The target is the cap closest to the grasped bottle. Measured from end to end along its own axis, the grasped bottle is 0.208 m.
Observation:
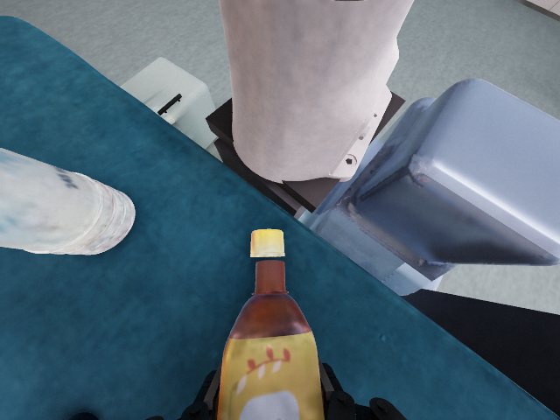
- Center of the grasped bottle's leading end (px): [270, 262]
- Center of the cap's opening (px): [267, 256]
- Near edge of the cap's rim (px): [267, 256]
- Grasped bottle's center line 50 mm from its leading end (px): [271, 331]
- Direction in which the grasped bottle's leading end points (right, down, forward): [-0.04, -0.89, 0.45]
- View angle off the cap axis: 89 deg
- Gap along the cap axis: 0.5 cm
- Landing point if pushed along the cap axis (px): [270, 256]
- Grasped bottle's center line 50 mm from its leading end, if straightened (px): [271, 327]
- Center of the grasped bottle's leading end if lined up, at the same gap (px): [267, 262]
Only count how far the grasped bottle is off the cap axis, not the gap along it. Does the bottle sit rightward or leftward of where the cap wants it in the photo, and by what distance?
Rightward, 2 mm
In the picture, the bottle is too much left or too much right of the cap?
Too much right
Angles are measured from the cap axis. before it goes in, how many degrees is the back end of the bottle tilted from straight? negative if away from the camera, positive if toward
+11°
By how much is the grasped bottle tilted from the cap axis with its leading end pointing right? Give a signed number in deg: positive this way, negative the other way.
0
